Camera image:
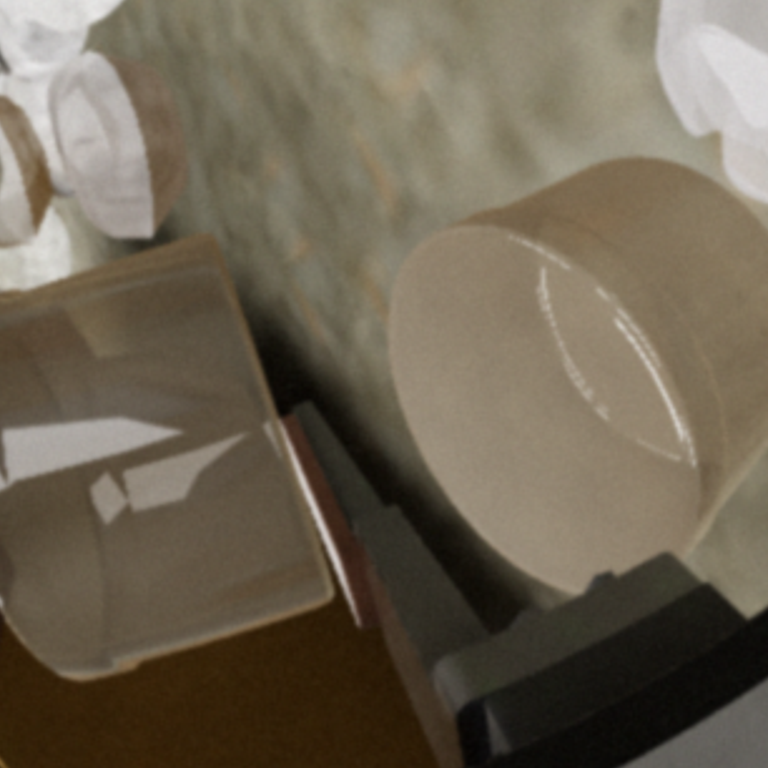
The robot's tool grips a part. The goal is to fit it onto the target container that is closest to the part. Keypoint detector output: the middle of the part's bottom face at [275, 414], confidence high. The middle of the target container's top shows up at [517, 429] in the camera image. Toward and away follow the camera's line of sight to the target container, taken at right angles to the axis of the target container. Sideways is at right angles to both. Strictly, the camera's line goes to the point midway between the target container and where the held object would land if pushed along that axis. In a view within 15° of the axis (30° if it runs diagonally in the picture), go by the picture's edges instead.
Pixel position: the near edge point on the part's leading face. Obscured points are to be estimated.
[264, 375]
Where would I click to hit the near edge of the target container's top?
[657, 361]
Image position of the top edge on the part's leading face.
[216, 241]
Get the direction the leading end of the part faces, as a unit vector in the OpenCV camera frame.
[0.95, -0.32, -0.01]
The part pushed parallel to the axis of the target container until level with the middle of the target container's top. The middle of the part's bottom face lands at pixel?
[402, 345]
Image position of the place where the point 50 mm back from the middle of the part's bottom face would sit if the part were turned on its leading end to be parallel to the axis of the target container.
[80, 513]
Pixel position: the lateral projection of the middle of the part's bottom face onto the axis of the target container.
[382, 520]
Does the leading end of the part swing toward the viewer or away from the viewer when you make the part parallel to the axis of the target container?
Away
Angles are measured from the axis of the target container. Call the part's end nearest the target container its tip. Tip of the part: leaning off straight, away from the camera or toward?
Toward
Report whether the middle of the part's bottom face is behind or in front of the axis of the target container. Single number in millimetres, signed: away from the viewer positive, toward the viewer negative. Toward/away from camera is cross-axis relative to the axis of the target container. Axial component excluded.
24.2
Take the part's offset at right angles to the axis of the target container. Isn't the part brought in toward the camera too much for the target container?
No
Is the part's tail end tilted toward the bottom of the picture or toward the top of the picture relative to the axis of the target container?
Up
